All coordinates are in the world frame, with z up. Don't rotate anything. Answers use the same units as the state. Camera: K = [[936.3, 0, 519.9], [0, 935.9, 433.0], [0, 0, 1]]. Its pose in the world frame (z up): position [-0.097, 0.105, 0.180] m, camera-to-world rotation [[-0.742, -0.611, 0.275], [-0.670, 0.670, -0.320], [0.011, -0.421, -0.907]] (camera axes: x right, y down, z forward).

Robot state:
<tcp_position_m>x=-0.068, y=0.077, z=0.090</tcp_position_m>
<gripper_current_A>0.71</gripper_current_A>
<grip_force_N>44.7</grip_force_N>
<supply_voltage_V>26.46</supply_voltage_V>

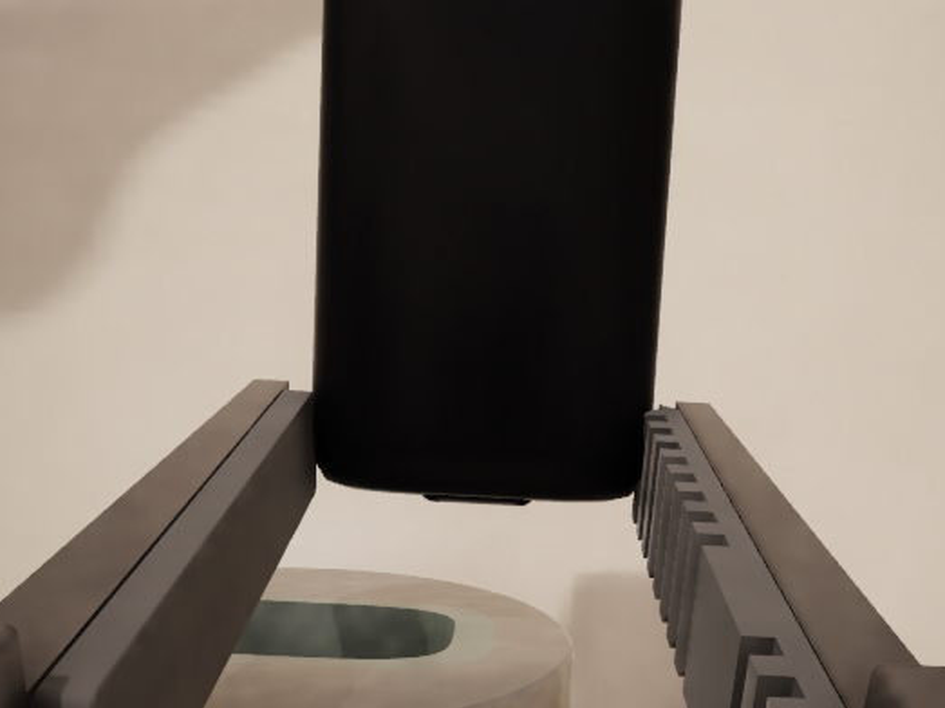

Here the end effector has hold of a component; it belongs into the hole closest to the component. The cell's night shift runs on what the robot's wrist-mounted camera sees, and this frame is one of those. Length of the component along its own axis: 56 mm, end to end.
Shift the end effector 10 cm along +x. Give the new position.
x=0.032, y=0.077, z=0.090
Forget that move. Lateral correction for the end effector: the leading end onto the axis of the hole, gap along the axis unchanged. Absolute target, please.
x=-0.052, y=0.091, z=0.091
